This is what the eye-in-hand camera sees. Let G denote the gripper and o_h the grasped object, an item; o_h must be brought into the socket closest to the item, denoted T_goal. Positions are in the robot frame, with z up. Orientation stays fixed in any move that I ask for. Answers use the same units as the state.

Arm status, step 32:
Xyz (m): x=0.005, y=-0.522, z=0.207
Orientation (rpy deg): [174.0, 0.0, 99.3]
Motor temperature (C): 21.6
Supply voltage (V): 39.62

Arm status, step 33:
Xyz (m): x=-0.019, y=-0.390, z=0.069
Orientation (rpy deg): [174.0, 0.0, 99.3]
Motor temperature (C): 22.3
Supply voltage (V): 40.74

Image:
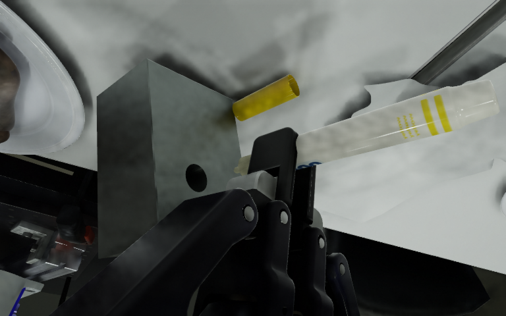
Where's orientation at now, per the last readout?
[174.0, 0.0, 99.3]

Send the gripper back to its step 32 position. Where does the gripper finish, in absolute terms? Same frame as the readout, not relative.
x=0.005, y=-0.522, z=0.207
